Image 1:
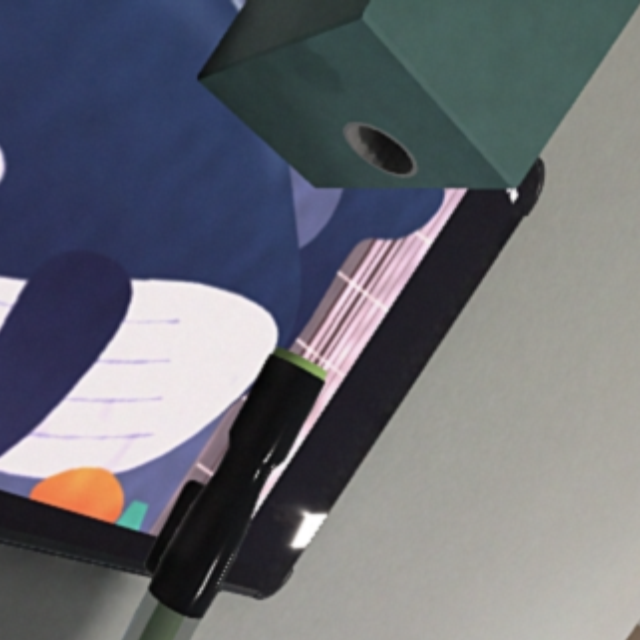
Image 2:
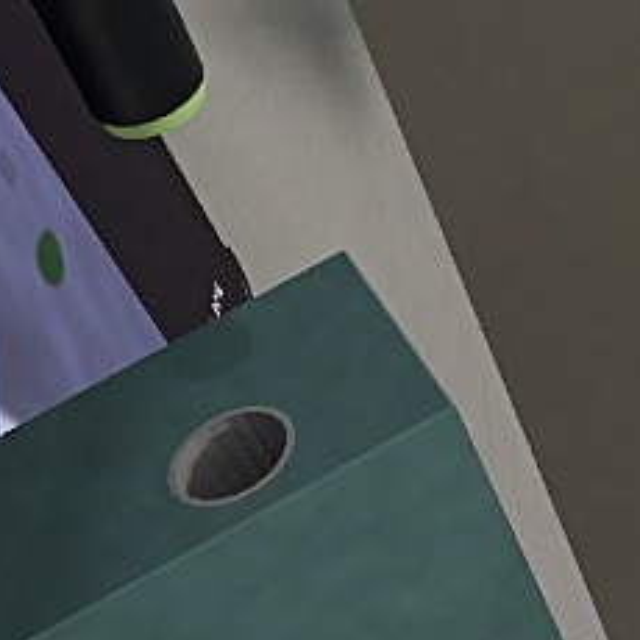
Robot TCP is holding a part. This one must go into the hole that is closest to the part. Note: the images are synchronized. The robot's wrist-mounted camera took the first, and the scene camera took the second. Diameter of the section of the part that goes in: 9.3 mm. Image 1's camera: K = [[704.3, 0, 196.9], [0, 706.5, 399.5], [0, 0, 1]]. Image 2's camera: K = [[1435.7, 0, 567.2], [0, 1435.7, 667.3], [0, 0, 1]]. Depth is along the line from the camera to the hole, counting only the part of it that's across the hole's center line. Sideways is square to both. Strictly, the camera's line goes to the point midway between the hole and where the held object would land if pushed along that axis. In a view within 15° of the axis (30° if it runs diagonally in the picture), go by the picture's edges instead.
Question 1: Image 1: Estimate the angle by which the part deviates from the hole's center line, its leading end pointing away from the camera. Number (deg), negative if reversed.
-1
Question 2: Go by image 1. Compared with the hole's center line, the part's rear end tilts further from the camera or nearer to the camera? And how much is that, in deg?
further, 1 deg
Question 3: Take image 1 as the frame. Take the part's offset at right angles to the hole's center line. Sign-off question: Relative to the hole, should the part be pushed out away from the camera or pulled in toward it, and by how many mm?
Out away from the camera, 7 mm
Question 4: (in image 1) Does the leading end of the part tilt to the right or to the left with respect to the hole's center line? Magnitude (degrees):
left, 6 deg
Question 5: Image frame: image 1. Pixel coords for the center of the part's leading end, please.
(301, 359)
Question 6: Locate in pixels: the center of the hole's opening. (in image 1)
(379, 150)
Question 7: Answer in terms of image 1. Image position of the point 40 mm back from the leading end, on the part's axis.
(177, 598)
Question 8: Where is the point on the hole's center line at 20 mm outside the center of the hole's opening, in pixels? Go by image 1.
(308, 257)
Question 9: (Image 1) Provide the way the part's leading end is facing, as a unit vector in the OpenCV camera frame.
[0.46, -0.89, -0.03]
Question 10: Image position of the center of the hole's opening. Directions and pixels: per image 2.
(231, 454)
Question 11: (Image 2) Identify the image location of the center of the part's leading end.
(154, 103)
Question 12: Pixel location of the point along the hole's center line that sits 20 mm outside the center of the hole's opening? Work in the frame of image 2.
(126, 293)
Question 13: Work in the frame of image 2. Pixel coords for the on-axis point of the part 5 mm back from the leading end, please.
(125, 46)
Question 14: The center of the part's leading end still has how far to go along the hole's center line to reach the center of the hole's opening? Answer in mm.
35 mm
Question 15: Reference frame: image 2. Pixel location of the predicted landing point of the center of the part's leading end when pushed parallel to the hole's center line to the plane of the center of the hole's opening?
(331, 422)
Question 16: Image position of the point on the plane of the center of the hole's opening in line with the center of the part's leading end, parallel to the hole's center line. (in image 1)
(434, 161)
